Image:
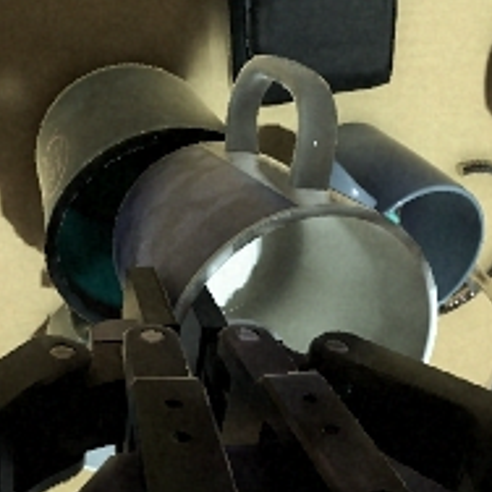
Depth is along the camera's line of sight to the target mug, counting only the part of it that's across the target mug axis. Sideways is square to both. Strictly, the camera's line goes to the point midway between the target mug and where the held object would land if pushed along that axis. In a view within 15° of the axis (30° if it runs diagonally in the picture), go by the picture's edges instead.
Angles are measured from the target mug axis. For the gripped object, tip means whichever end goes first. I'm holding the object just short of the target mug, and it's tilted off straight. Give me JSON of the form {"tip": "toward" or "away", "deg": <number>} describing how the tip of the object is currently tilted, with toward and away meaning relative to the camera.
{"tip": "away", "deg": 15.3}
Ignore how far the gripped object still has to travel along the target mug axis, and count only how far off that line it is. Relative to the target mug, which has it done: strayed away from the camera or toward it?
toward
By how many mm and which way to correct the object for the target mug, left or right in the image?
14.8 mm left
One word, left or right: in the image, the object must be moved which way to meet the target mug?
left
